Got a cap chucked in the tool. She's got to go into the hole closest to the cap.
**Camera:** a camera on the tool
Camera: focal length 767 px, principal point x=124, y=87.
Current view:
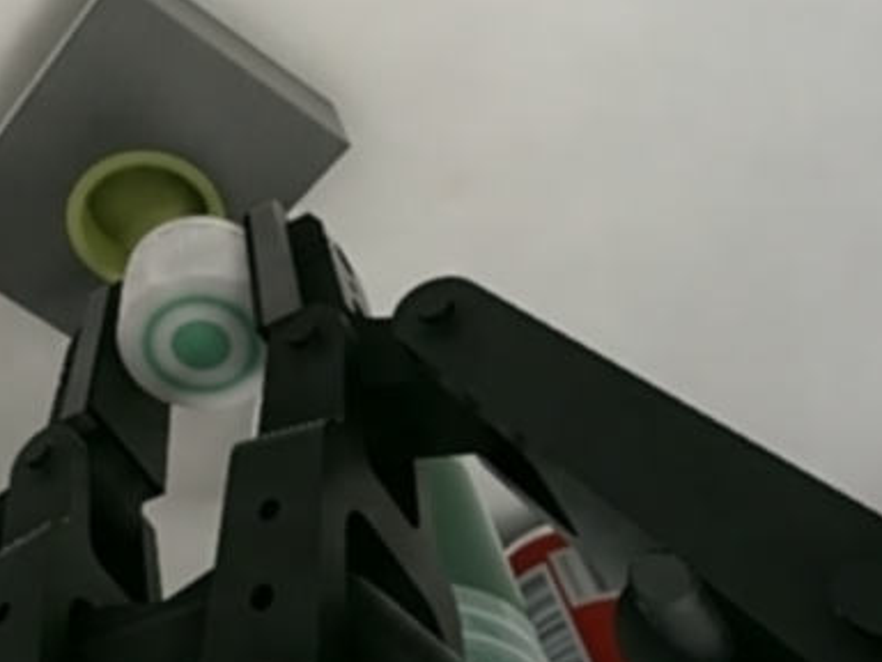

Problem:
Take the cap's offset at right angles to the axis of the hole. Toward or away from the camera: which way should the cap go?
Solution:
Away from the camera
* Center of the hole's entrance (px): x=145, y=223
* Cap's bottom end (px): x=200, y=281
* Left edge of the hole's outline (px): x=80, y=219
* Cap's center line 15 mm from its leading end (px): x=200, y=329
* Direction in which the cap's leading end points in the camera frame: [0.09, -0.34, 0.94]
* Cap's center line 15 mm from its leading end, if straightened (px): x=201, y=330
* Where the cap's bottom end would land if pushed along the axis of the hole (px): x=199, y=200
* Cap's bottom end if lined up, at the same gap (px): x=135, y=307
